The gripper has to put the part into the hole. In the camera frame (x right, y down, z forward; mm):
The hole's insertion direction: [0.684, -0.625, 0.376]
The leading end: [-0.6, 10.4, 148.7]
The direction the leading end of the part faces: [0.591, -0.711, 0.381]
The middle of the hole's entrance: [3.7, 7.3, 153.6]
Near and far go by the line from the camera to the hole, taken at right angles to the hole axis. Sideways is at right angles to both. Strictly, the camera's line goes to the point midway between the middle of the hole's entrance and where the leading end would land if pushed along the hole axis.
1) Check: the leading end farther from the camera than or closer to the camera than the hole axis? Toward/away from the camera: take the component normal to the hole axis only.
Closer

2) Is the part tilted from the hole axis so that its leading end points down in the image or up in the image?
Up

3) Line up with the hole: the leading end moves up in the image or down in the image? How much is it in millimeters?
Down, 0.4 mm
